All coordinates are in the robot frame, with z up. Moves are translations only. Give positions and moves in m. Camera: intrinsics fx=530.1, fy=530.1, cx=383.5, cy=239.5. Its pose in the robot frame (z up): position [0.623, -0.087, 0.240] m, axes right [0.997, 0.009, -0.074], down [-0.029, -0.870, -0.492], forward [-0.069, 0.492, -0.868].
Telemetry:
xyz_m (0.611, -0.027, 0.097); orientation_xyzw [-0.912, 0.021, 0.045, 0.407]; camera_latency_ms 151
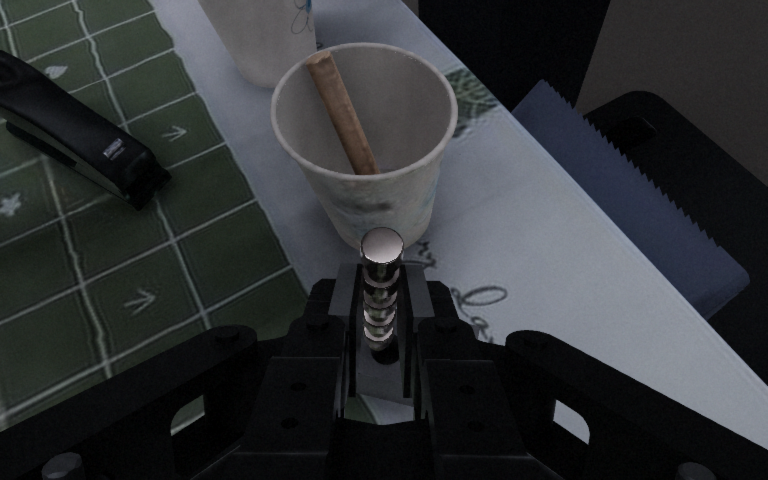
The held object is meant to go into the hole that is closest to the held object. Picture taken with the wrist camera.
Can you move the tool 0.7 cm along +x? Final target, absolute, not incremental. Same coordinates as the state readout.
(0.618, -0.027, 0.097)
